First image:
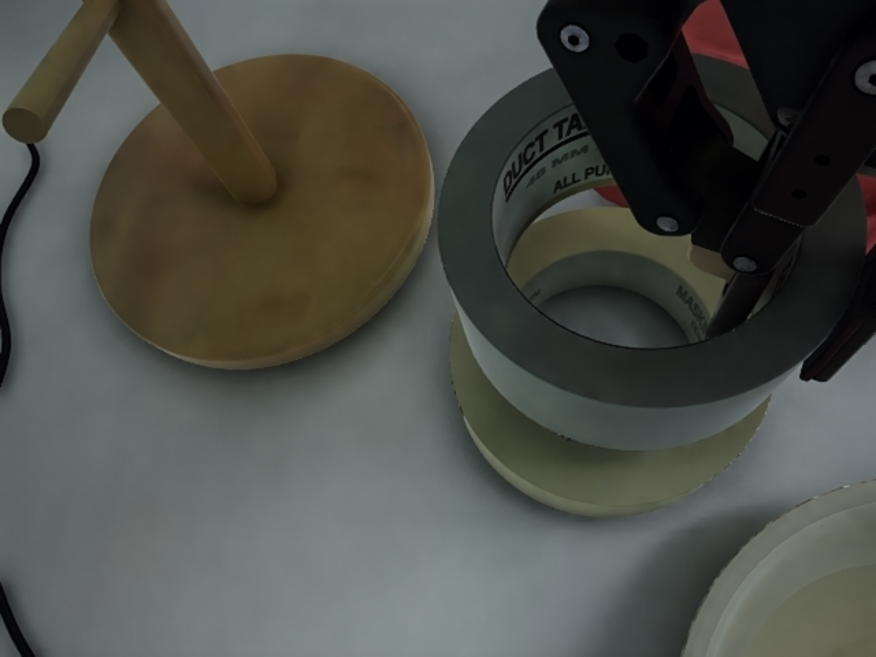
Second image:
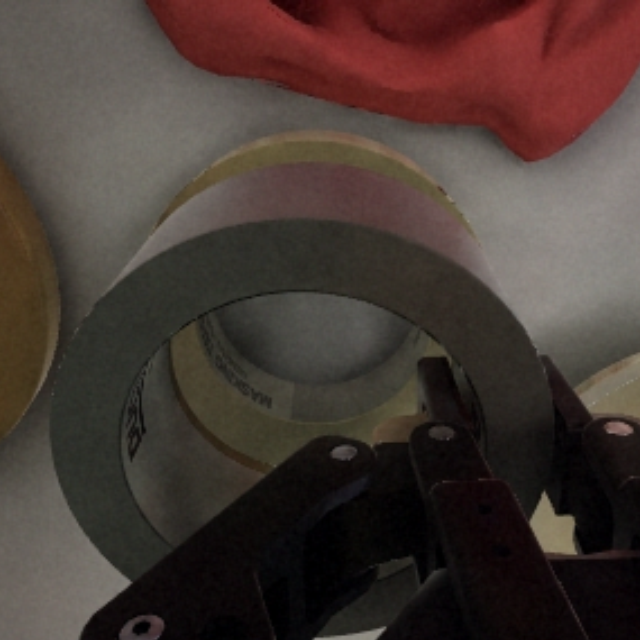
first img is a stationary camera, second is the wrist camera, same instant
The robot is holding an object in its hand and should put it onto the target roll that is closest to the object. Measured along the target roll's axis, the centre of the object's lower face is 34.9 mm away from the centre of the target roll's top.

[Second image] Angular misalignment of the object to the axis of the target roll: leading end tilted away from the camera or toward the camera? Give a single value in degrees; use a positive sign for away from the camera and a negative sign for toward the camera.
0
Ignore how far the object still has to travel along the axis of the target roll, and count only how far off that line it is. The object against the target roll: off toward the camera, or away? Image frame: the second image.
toward the camera
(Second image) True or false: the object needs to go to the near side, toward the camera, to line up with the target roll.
False
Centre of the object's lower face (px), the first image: [624, 287]
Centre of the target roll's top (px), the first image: [605, 343]
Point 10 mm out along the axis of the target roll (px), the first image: [607, 332]
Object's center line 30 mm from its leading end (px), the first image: [636, 241]
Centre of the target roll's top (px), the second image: [314, 323]
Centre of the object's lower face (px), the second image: [312, 355]
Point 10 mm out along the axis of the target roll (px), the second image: [312, 337]
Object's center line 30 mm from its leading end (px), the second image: [308, 415]
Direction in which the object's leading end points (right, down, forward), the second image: [0.00, -0.42, 0.91]
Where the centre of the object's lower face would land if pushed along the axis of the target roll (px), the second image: [317, 304]
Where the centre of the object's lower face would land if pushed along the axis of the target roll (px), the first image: [615, 328]
